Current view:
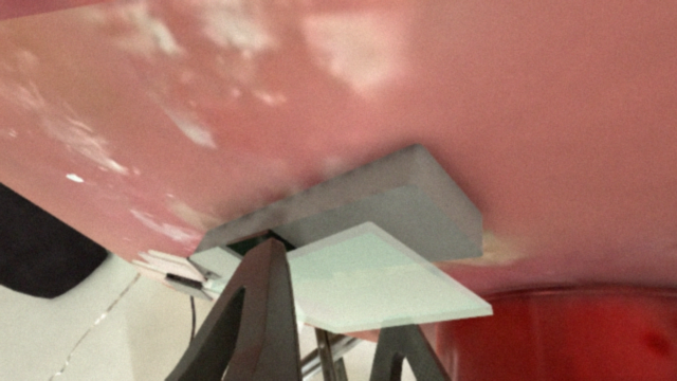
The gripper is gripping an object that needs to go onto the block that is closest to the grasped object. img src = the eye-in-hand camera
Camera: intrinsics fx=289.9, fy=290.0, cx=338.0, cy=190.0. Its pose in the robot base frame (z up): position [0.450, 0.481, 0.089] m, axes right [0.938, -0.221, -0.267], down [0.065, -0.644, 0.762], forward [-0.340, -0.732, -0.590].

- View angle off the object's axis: 71°
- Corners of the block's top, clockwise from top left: x=268, y=228, x=418, y=180, x=485, y=256, x=332, y=273
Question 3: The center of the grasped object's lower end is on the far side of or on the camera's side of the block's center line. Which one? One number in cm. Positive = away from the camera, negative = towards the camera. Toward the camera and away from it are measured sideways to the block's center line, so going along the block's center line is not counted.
-1.93
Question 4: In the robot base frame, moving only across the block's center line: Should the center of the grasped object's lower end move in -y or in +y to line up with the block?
-y
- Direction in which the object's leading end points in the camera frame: [0.09, -0.78, 0.62]
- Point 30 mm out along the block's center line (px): x=347, y=302
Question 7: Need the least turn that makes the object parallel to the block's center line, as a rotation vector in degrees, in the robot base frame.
[-2, -10, 0]
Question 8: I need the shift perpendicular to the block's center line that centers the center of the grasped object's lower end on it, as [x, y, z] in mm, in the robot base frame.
[-5.1, -18.6, 0.0]
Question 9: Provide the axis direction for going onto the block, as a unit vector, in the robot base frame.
[0.00, 0.00, -1.00]
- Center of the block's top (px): x=362, y=240
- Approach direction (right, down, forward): [0.27, -0.76, 0.59]
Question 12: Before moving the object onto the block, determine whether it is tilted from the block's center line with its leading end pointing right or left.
Left
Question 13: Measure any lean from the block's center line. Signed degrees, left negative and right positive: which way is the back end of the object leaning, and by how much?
+10°
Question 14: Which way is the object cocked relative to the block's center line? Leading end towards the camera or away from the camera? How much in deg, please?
1° away
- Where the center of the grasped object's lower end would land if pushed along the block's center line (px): x=367, y=219
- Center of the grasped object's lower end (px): x=348, y=293
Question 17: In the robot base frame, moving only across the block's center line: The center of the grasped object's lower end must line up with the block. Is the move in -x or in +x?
-x
